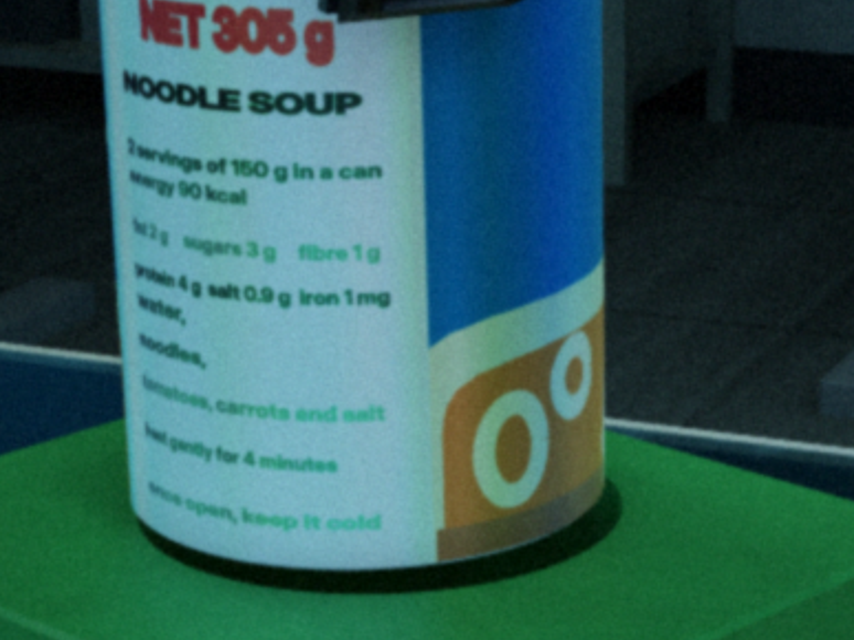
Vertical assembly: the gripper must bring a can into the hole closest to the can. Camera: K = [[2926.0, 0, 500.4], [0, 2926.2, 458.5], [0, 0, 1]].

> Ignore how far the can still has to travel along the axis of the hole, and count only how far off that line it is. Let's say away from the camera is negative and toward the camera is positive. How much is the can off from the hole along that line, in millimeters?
-4 mm
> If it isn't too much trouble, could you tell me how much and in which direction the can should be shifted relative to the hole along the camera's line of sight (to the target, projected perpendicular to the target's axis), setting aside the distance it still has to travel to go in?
4 mm toward the camera
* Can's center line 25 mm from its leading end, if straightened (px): (363, 306)
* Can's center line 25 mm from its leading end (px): (361, 307)
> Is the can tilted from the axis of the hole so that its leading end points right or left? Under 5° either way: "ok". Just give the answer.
ok
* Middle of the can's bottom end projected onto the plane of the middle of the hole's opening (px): (368, 495)
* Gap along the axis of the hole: 1 mm
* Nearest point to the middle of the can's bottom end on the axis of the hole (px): (380, 494)
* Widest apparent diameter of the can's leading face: 473 px
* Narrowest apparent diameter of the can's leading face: 161 px
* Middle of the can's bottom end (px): (368, 484)
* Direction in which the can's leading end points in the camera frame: [0.02, 0.94, 0.33]
